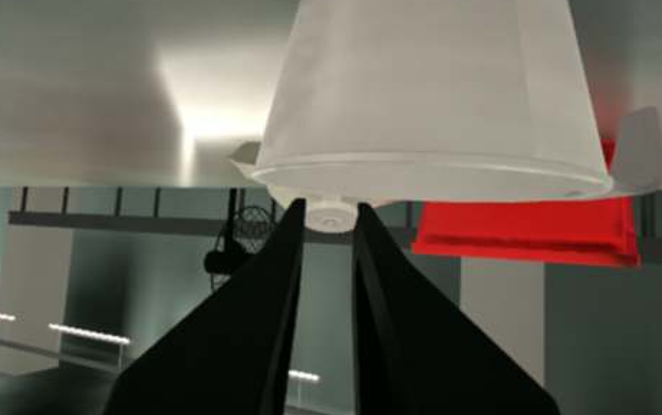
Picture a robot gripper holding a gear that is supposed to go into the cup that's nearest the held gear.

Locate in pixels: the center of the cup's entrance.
(421, 188)
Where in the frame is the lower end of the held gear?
(331, 197)
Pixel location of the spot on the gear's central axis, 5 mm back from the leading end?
(330, 214)
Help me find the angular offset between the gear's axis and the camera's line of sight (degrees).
62.6°
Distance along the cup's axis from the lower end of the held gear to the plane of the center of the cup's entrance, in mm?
4.0 mm
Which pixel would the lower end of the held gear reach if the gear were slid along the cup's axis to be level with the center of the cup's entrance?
(332, 183)
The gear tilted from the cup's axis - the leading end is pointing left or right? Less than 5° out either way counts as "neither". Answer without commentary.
neither
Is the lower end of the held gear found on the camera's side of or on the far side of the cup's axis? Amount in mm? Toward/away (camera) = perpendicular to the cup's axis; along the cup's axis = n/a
Can't tell exactly from this view: probably between 7.0 mm to the camera's side and 6.0 mm to the far side. I'd look again from closer, or from another side.
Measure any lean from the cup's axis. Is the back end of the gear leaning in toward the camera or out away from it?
toward
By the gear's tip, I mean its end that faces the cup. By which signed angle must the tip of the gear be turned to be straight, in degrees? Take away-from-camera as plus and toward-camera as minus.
-23.0°
